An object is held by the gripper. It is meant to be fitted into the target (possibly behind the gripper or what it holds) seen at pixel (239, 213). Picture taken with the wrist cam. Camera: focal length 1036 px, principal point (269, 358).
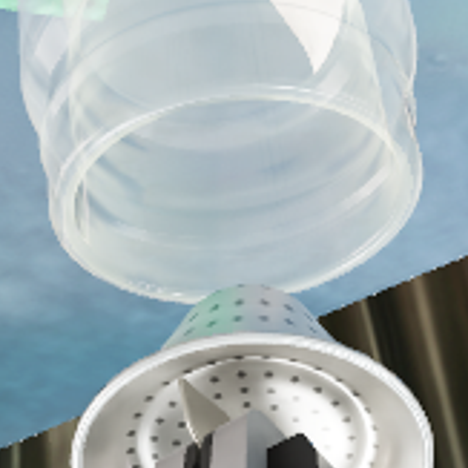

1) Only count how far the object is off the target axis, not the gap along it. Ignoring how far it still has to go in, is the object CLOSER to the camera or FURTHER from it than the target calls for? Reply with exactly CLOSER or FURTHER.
FURTHER
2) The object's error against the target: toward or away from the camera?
Away
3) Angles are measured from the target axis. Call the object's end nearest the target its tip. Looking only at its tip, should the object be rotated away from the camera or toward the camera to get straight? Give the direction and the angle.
Toward the camera, 22°
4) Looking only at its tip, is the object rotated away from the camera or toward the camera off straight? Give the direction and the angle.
Away from the camera, 22°
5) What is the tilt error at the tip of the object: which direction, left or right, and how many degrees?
Right, 3°
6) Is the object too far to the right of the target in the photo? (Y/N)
N
